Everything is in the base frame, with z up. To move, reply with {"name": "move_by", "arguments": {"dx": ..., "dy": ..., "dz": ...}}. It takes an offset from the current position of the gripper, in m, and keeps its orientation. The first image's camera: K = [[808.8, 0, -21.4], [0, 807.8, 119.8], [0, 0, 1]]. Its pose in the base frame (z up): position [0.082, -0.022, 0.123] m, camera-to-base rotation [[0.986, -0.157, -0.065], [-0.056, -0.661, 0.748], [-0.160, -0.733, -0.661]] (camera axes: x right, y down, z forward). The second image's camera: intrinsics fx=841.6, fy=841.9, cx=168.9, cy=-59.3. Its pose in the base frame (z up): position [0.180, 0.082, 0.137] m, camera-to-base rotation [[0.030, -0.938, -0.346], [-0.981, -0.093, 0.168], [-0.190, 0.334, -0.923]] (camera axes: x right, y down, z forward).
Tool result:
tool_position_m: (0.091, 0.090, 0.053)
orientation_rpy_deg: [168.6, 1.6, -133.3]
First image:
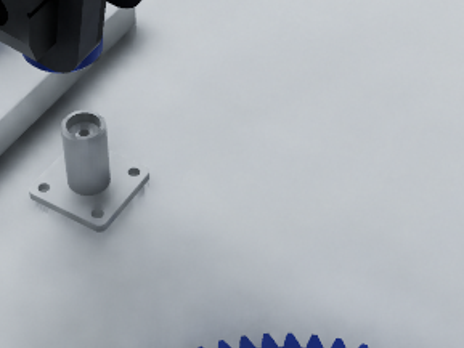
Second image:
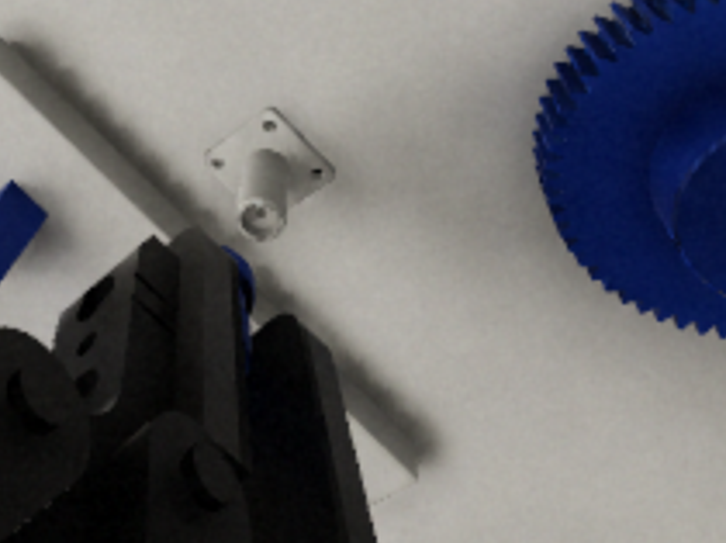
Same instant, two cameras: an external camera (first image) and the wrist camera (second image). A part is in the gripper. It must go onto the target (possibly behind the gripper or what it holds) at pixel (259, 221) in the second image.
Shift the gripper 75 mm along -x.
{"name": "move_by", "arguments": {"dx": -0.075, "dy": 0.000, "dz": 0.000}}
